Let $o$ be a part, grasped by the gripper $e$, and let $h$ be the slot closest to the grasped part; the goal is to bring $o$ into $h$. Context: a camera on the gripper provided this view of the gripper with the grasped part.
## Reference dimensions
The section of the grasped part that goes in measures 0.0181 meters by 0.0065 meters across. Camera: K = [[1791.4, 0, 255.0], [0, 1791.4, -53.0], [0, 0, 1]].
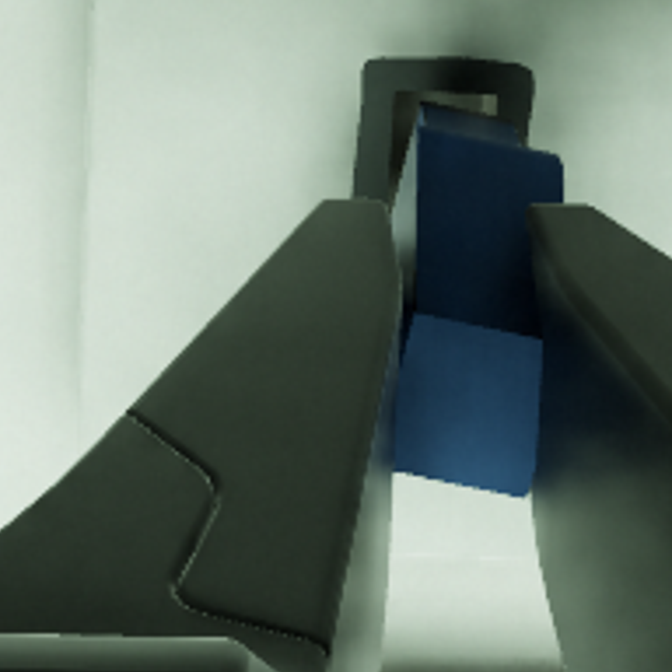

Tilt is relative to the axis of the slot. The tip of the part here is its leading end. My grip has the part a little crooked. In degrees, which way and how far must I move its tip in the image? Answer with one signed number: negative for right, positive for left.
2°

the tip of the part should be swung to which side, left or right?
left

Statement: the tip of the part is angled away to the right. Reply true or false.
true

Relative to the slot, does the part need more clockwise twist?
No.

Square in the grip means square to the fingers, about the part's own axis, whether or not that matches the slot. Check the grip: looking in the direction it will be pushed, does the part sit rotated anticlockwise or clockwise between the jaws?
It sits rotated clockwise between the jaws.

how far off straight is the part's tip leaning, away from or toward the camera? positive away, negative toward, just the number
-4°

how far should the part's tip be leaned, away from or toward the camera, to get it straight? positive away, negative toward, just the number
+4°
